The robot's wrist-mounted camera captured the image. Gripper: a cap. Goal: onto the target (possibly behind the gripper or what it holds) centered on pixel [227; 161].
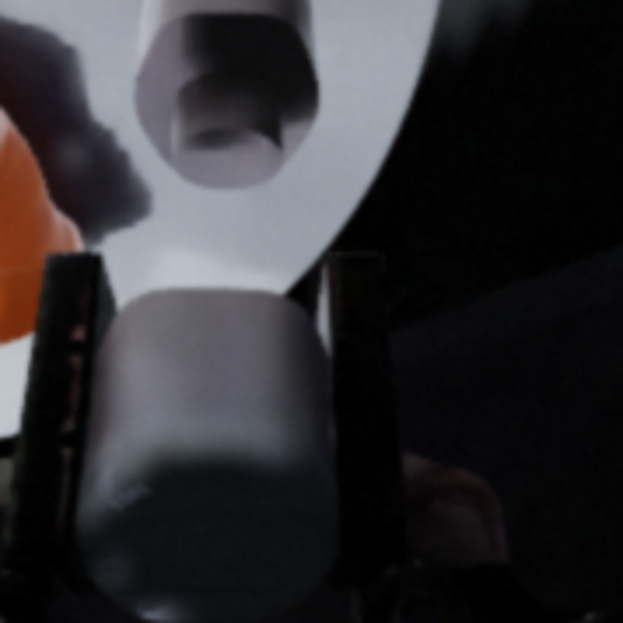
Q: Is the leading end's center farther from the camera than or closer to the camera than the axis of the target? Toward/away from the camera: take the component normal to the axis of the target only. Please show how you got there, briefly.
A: Leading end at x=213, y=392, target at x=227, y=161
Gap along the axis ≈ 42.3 mm
Pushed straight on, it lands at x=216, y=130
Its miss has a component of 31.7 px closer to the camera
Scale that way ≈ 3.64 px/mm
Offset = 31.7 / 3.64 = 8.7 mm
So: Closer
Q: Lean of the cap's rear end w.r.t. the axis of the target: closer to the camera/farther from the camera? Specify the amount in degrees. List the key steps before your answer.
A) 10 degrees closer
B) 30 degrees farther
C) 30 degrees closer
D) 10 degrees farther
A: If it were straight, the cap would be seen about 69° from end-on
It's seen about 59° from end-on
Its rear end leans 69 - 59 = 10° closer to the camera, so its leading end points farther from the camera
So: A
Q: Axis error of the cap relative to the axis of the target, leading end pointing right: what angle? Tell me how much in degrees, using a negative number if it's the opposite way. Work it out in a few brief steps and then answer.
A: Leading end at x=213, y=392
20 mm back along its center line: x=208, y=547
If it were straight, that would be at x=211, y=556
The difference has a component of 2.4 px left
At about 8.64 px/mm, that's 2.4 / 8.64 = 0.3 mm
Its rear end leans asin(0.3 / 20) = 1° that way, so its leading end points right
So: 1
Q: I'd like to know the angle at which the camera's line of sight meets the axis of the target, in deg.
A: 56
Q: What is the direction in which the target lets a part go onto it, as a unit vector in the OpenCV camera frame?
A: [-0.03, -0.82, 0.57]
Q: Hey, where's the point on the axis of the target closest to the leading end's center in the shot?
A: x=226, y=415
